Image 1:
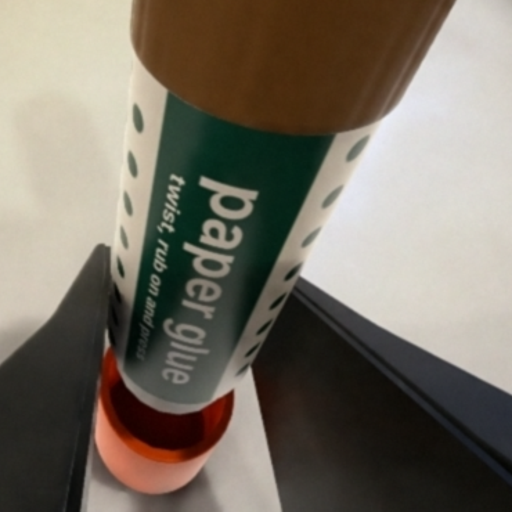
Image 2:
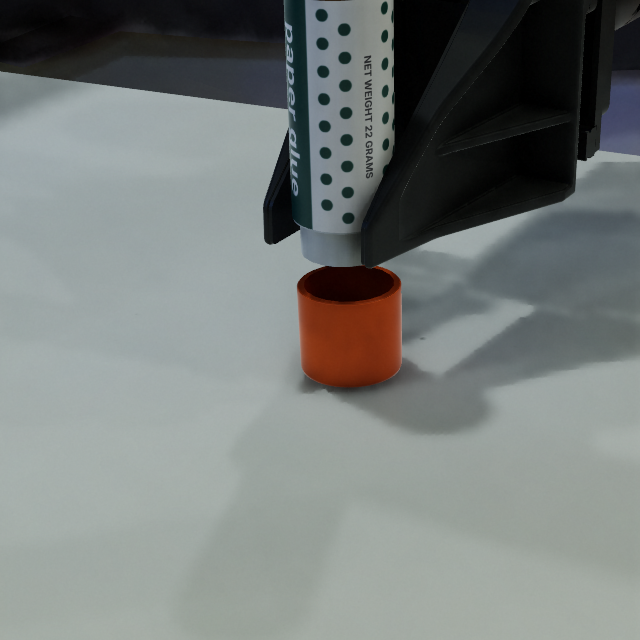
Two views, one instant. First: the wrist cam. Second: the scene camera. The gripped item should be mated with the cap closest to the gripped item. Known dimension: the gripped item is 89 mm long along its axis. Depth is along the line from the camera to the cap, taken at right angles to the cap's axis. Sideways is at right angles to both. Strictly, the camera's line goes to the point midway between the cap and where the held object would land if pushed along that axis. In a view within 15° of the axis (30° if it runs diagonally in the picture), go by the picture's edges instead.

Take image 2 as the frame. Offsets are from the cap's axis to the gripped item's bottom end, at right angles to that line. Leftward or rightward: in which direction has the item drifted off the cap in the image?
Leftward
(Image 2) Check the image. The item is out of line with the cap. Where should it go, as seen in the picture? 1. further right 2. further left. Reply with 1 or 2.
1
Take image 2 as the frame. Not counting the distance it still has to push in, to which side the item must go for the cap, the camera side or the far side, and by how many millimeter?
To the far side, 1.9 mm.
